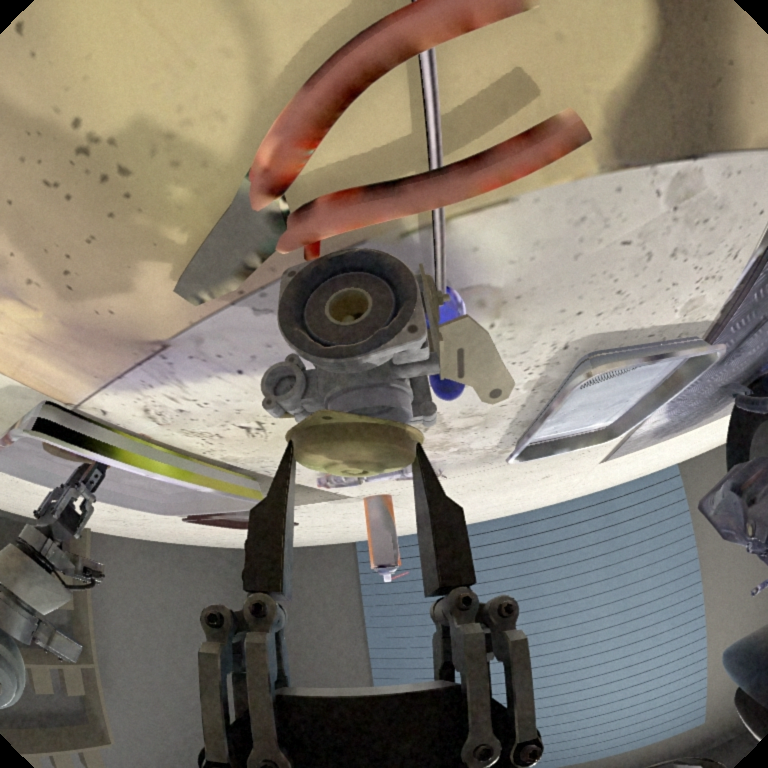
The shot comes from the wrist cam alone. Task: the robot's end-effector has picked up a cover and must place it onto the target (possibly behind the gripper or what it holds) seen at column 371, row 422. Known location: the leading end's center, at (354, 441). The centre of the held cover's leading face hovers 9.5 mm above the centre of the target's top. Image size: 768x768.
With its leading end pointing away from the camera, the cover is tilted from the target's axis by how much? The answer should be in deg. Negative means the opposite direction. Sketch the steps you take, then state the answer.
If it were straight, the cover would be seen about 72° from end-on
It's seen about 73° from end-on
Its back end leans 73 - 72 = 1° further from the camera, so its leading end points nearer to the camera
Answer: -1

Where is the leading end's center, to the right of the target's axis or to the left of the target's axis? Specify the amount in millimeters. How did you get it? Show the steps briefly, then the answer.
Leading end at (354, 441), target at (371, 422)
Gap along the axis ≈ 9.5 mm
Pushed straight on, it lands at (352, 417)
Its miss has a component of 18.0 px to the left
Scale that way ≈ 2.52 px/mm
Offset = 18.0 / 2.52 = 7.1 mm
Answer: Left, 7.1 mm

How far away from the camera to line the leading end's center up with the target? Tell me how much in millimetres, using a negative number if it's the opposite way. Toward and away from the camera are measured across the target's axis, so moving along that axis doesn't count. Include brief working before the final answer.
Leading end at (354, 441), target at (371, 422)
Gap along the axis ≈ 9.5 mm
Pushed straight on, it lands at (352, 417)
Its miss has a component of 6.0 px nearer to the camera
Scale that way ≈ 0.92 px/mm
Offset = 6.0 / 0.92 = 6.5 mm
Answer: 6.5

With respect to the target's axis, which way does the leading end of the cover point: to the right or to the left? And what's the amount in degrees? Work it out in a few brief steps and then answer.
Leading end at (354, 441)
10 mm back along its center line: (354, 466)
If it were straight, that would be at (357, 466)
The difference has a component of 2.6 px to the left
At about 2.71 px/mm, that's 2.6 / 2.71 = 1.0 mm
Its back end leans asin(1.0 / 10) = 6° that way, so its leading end points to the right
Answer: Right, 6°
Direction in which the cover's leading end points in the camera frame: [-0.02, -0.90, 0.44]
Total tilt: 6°
